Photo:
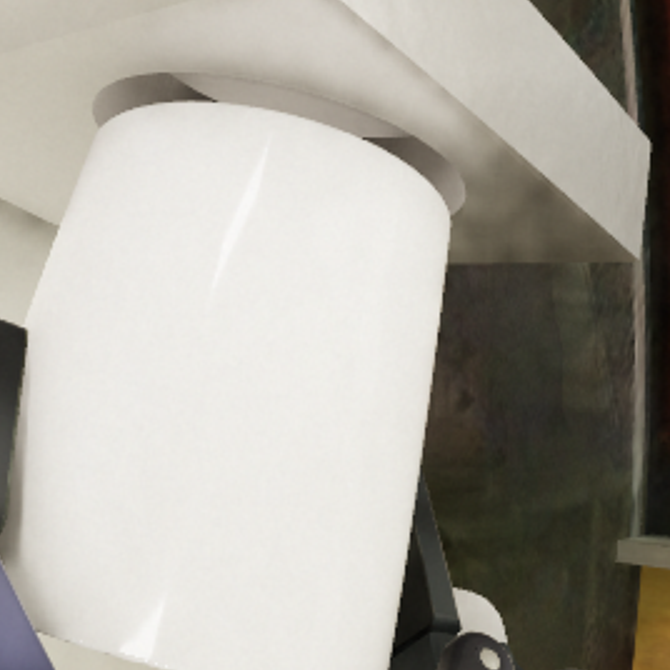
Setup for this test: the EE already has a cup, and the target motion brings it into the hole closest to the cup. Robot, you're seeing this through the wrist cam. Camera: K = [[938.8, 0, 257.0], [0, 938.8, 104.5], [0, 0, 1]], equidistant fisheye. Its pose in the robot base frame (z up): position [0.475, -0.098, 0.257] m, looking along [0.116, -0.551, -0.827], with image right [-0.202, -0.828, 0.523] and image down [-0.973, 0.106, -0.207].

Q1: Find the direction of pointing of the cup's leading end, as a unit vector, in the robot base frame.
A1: [0.84, -0.53, -0.09]
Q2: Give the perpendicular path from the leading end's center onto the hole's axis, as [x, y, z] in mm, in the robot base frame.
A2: [-0.6, -1.1, -2.8]
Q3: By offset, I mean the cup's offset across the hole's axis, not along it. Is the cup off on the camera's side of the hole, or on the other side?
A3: the camera's side
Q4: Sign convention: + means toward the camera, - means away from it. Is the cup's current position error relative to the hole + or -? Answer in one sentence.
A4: The error is +.
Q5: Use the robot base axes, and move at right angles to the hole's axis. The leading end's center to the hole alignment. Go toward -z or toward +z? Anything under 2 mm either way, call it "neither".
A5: -z
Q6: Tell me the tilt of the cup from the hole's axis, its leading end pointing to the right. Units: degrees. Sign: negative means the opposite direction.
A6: 0
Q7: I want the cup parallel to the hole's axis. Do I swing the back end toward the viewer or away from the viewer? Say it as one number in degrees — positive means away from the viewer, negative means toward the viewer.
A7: 6
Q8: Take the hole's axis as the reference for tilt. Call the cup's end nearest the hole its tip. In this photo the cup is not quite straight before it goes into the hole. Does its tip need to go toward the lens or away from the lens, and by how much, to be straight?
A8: Toward the lens, 6°
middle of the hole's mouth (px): [275, 163]
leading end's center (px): [269, 193]
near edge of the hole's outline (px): [294, 88]
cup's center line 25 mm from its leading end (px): [236, 325]
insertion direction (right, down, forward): [0.24, -0.89, 0.38]
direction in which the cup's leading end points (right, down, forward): [0.23, -0.86, 0.46]
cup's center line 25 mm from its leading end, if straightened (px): [234, 327]
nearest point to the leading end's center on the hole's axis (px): [266, 198]
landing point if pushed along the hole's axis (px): [278, 158]
